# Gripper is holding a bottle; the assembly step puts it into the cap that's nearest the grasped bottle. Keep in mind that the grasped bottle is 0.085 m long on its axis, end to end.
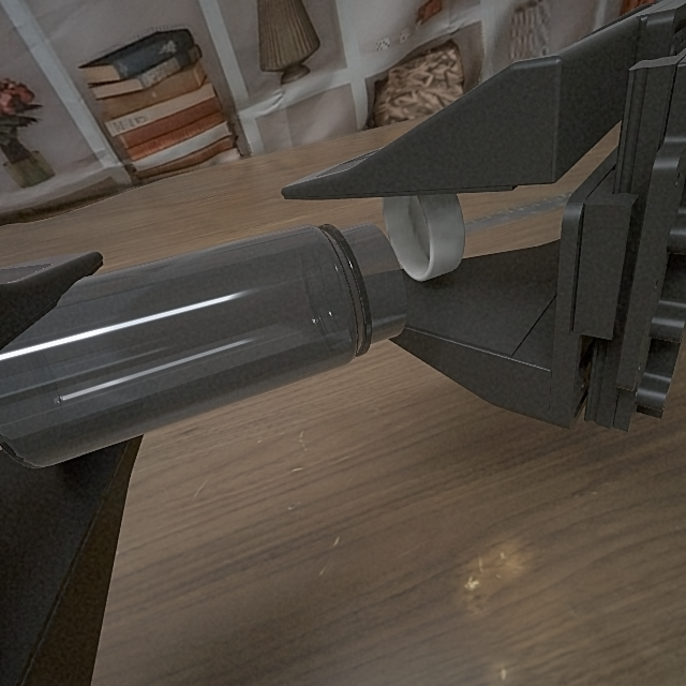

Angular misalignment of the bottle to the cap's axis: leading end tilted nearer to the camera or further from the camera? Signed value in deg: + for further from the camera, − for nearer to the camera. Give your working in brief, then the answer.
If it were straight, the bottle would be seen about 74° from end-on
It's seen about 68° from end-on
Its back end leans 74 - 68 = 6° nearer to the camera, so its leading end points further from the camera
Answer: 6
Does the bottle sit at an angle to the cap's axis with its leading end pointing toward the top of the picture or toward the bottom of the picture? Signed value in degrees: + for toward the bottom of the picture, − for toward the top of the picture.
3
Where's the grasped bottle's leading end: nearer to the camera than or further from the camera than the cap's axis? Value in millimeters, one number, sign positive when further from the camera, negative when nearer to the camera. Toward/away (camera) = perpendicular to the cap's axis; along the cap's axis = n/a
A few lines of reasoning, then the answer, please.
Leading end at (378, 280), cap at (404, 227)
Gap along the axis ≈ 20.0 mm
Pushed straight in, it lands at (446, 257)
Its miss has a component of 31.6 px nearer to the camera
Scale that way ≈ 1.38 px/mm
Offset = 31.6 / 1.38 = 22.9 mm
Answer: -22.9
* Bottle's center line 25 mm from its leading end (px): (286, 307)
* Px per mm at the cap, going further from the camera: 1.2
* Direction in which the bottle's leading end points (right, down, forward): [0.92, -0.30, 0.27]
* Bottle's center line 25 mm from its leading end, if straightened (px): (287, 312)
